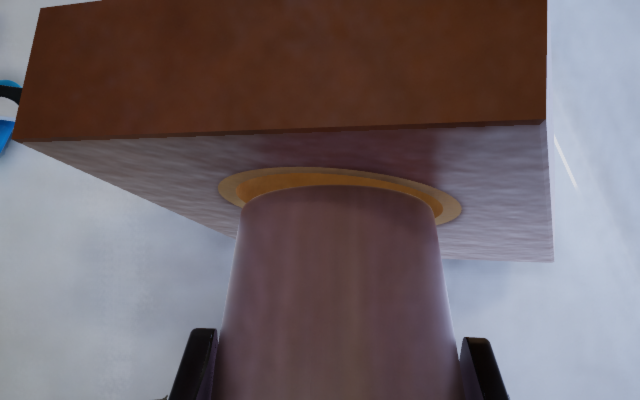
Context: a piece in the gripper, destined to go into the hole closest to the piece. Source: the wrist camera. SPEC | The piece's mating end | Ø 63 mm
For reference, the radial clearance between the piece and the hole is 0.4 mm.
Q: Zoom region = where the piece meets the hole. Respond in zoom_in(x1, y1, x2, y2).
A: zoom_in(120, 20, 500, 400)
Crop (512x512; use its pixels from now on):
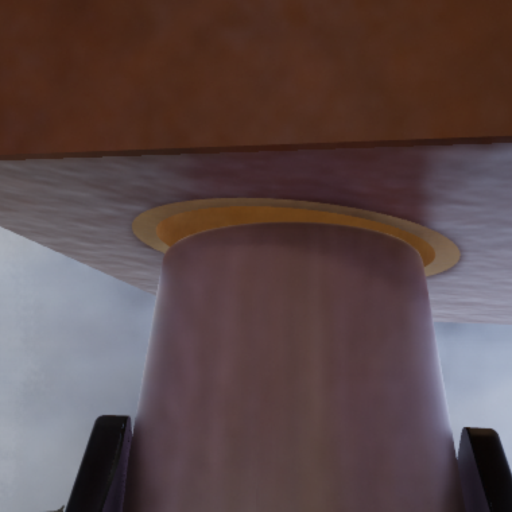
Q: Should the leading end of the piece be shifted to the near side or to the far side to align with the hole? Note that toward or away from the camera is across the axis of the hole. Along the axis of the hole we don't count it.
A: far side
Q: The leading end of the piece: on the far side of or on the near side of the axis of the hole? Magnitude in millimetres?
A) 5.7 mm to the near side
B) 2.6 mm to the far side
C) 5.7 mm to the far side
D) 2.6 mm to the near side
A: A
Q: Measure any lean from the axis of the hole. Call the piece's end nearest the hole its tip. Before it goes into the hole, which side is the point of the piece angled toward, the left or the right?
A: It's angled toward the left.
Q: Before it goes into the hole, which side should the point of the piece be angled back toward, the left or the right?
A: It should be angled back toward the right.
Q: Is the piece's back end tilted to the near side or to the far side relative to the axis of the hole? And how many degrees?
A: 1 deg to the near side
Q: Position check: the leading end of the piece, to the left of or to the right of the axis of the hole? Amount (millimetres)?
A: 0.4 mm left
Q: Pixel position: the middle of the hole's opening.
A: (294, 247)
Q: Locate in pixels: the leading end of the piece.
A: (292, 255)
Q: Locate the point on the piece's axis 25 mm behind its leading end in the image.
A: (291, 368)
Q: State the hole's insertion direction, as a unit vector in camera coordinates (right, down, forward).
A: [0.10, -0.97, 0.24]
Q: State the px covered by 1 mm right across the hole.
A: 4.4
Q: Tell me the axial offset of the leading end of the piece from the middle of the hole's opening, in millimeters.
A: 3.2
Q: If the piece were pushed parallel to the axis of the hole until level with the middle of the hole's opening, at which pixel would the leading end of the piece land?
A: (293, 241)
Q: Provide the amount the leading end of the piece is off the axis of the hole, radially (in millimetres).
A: 5.8
